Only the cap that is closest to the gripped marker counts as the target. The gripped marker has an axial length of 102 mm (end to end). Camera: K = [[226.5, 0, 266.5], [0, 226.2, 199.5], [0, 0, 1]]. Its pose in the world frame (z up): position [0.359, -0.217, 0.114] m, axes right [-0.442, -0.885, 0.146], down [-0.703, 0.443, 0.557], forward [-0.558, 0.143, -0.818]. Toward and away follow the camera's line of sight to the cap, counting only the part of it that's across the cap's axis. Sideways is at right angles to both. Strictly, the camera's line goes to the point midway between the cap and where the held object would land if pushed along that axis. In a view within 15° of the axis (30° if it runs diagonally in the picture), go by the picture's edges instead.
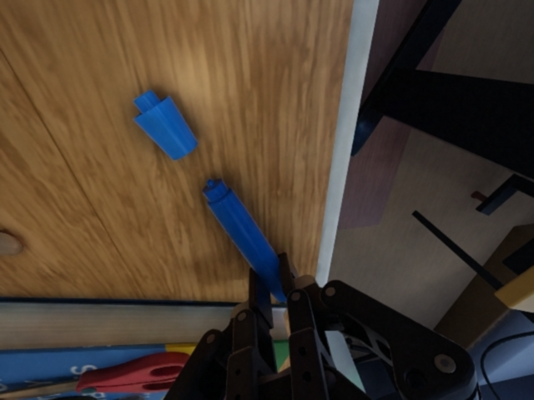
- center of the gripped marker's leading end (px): (208, 179)
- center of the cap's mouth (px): (185, 151)
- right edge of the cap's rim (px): (197, 143)
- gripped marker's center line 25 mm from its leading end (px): (232, 214)
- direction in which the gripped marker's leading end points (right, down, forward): [-0.44, -0.77, -0.47]
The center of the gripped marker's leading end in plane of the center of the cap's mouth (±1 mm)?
no
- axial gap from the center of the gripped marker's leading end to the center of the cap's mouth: 19.3 mm
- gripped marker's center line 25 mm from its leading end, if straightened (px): (233, 211)
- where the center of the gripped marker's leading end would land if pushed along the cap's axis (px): (184, 149)
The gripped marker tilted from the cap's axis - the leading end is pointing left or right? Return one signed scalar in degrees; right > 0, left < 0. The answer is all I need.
3
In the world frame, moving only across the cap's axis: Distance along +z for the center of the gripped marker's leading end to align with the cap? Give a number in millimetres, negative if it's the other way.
3.4
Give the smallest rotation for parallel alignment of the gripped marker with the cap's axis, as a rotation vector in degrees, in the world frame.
[0, -6, 1]
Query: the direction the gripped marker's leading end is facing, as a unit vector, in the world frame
[0.99, -0.02, -0.10]
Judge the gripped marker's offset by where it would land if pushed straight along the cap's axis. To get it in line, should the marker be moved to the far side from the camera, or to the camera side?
To the camera side, 3.6 mm.
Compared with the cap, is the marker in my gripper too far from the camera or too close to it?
It's too far from the camera.
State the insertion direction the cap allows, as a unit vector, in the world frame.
[1.00, 0.00, 0.00]
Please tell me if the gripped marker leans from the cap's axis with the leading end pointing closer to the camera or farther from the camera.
farther
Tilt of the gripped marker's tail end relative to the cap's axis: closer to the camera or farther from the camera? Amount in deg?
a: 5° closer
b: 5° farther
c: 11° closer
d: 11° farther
a
